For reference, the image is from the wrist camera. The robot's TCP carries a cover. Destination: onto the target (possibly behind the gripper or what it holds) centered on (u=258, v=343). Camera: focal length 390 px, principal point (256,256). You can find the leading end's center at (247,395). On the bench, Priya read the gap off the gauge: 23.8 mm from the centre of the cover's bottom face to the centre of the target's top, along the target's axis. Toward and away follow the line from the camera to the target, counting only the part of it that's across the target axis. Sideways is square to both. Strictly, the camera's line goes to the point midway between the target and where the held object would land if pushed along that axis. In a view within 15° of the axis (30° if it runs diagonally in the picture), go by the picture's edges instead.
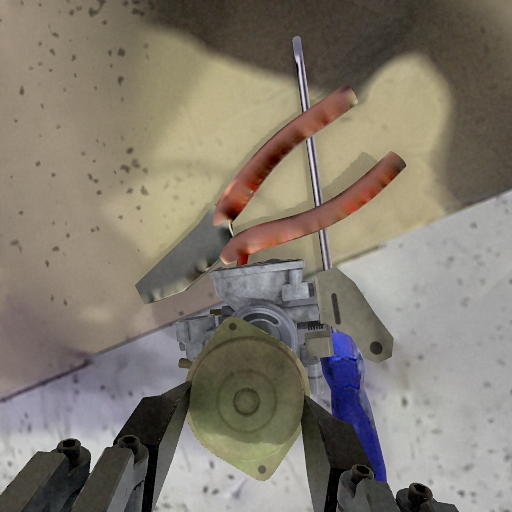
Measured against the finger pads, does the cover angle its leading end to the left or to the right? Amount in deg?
Right, 1 degree
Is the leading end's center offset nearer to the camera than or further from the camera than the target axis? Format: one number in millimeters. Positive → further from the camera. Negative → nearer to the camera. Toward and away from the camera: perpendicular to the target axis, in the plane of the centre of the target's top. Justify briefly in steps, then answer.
Leading end at (247,395), target at (258,343)
Gap along the axis ≈ 23.8 mm
Pushed straight on, it lands at (253,378)
Its miss has a component of 34.3 px further from the camera
Scale that way ≈ 2.1 px/mm
Offset = 34.3 / 2.1 = 16.3 mm
Final answer: 16.3
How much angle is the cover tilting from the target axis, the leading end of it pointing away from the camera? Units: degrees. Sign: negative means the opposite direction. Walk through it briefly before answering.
If it were straight, the cover would be seen about 20° from end-on
It's seen about 11° from end-on
Its rear end leans 20 - 11 = 9° nearer to the camera, so its leading end points further from the camera
Final answer: 9
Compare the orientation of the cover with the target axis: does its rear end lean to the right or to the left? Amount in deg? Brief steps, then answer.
Leading end at (247,395)
10 mm back along its center line: (246,400)
If it were straight, that would be at (243,404)
The difference has a component of 1.3 px to the right
At about 2.6 px/mm, that's 1.3 / 2.6 = 0.5 mm
Its rear end leans asin(0.5 / 10) = 3° that way, so its leading end points to the left
Final answer: Right, 3 degrees
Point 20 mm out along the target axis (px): (253,352)
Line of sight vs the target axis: 13 degrees
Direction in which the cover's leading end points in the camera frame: [-0.01, 0.16, 0.99]
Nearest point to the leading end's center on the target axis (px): (252,354)
